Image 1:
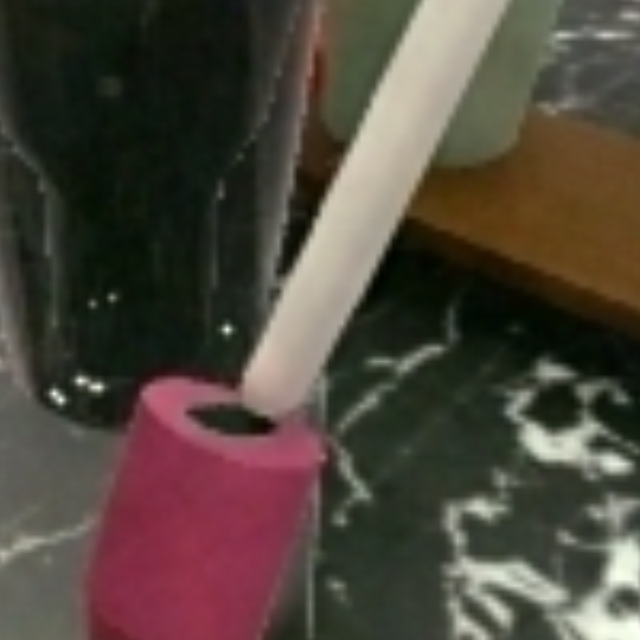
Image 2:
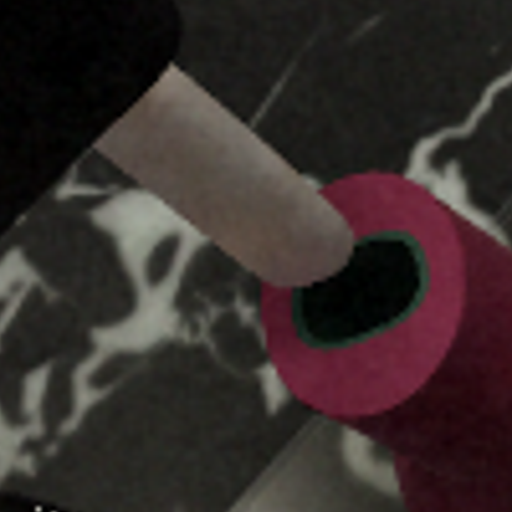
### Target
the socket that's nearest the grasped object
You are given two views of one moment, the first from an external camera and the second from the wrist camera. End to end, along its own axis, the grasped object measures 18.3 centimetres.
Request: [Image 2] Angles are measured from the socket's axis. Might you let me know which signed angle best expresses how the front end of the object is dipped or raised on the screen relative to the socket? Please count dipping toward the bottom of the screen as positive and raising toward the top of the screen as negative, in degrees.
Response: +6°
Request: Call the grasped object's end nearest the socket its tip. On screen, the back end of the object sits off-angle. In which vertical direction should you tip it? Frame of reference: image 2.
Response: Down
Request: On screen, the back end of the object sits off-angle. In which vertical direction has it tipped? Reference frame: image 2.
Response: Up
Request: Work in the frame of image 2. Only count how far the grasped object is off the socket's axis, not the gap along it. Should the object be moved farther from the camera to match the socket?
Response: No
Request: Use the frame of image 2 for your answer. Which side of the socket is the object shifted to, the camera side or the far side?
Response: The far side, 4 mm.
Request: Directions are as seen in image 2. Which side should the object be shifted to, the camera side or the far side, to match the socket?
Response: The camera side, 4 mm.
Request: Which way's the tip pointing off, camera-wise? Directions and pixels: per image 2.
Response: Toward the camera.
